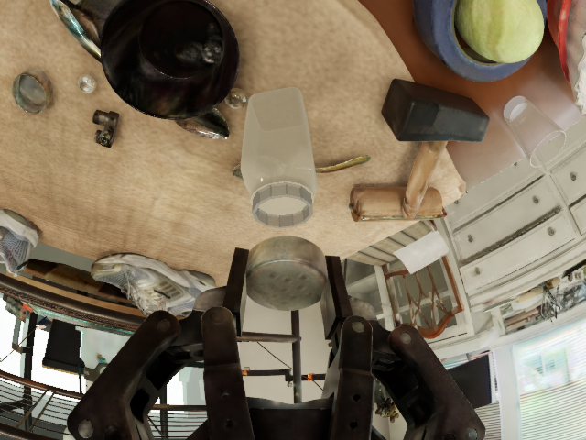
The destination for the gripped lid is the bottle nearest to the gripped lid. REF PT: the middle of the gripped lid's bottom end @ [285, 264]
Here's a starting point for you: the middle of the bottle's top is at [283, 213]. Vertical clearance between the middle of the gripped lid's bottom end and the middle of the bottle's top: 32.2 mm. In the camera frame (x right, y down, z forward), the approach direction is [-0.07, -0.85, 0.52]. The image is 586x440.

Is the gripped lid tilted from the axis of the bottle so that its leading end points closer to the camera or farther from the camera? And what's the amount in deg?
22.1° farther
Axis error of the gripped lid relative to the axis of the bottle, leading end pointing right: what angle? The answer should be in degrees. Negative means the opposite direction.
2.5
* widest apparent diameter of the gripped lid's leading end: 80 px
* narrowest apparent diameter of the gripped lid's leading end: 54 px
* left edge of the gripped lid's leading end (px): [246, 265]
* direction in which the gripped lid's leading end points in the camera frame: [-0.02, -0.59, 0.80]
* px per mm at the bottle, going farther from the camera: 0.9
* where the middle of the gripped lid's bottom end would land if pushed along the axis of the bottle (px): [282, 211]
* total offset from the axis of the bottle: 2 mm
